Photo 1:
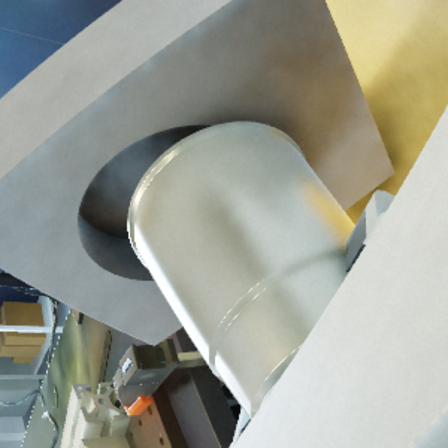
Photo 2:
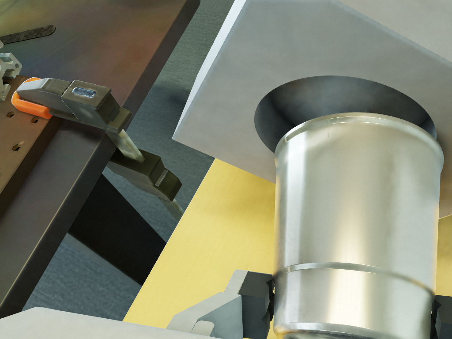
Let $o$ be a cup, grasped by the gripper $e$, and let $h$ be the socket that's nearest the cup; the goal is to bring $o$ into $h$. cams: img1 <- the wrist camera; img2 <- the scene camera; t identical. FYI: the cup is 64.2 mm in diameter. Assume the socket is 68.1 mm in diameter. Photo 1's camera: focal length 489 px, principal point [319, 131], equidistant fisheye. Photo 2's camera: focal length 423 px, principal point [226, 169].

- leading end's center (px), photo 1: [222, 208]
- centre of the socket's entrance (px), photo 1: [180, 212]
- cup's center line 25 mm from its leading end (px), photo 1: [255, 257]
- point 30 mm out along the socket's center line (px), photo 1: [214, 282]
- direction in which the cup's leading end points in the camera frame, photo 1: [-0.53, -0.47, 0.71]
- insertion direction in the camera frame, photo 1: [-0.50, -0.56, 0.66]
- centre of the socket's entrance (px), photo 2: [339, 136]
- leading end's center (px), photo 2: [354, 162]
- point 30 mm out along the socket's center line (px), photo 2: [326, 204]
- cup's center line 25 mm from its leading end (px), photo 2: [352, 218]
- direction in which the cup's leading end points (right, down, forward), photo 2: [0.18, -0.85, 0.50]
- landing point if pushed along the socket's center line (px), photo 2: [355, 154]
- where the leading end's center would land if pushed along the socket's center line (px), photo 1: [218, 200]
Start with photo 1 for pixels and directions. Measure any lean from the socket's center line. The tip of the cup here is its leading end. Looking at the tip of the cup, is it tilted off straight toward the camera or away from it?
Away
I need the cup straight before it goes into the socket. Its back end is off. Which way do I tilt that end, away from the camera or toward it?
Away from the camera.
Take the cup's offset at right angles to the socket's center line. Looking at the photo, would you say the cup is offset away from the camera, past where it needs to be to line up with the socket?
Yes
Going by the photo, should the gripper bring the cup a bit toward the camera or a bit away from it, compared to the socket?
A bit toward the camera, 3.0 mm.
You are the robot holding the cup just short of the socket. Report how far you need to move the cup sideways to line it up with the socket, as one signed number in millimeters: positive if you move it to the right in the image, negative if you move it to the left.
-13.0 mm
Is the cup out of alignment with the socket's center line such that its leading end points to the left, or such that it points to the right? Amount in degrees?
3 deg left
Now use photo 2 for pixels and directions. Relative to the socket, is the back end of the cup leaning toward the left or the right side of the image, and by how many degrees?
Toward the right side, 6 degrees
